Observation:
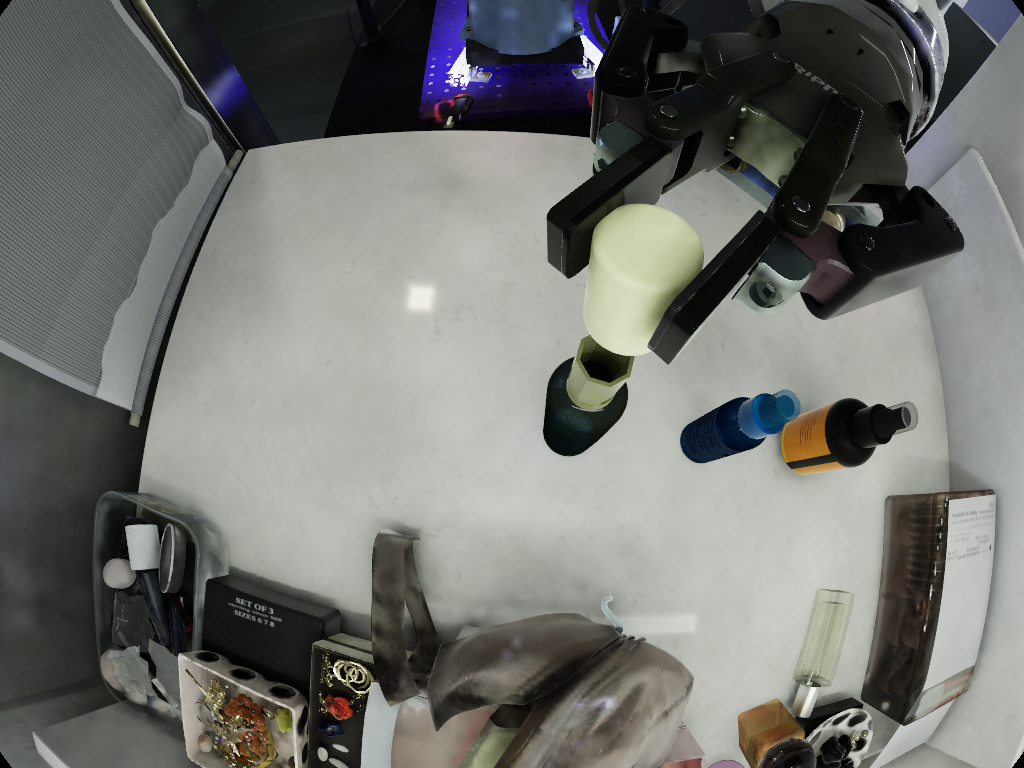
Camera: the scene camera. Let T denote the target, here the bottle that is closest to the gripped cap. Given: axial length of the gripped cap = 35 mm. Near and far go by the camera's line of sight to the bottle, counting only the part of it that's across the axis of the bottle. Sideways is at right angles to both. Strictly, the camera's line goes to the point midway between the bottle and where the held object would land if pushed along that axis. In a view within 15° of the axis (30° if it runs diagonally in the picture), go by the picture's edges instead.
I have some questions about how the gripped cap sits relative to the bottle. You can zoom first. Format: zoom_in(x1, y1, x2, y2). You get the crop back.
zoom_in(510, 190, 770, 450)
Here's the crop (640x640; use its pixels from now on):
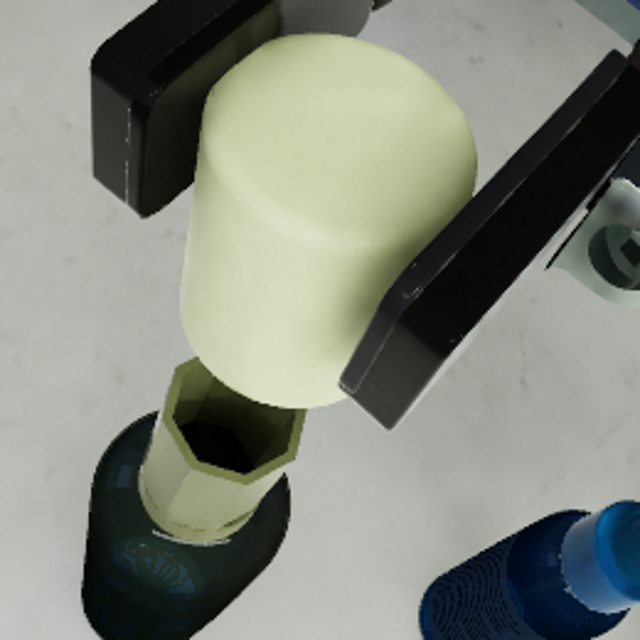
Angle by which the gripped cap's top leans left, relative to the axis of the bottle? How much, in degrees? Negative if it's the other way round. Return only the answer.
+4
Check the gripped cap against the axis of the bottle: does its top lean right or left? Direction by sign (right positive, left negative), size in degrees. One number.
-4
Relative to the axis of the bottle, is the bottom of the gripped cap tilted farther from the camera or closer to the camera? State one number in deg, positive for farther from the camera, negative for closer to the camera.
-3
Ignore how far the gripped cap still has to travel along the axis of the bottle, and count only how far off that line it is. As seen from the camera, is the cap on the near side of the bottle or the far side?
far
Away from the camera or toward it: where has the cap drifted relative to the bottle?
Away from it
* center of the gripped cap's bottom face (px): (287, 314)
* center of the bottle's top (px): (235, 411)
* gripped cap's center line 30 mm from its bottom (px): (346, 161)
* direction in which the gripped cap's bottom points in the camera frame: [0.05, 0.33, 0.94]
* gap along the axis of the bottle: 27.9 mm
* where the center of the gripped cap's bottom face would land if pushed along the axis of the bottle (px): (242, 394)
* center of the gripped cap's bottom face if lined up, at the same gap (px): (279, 334)
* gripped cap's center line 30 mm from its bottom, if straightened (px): (358, 182)
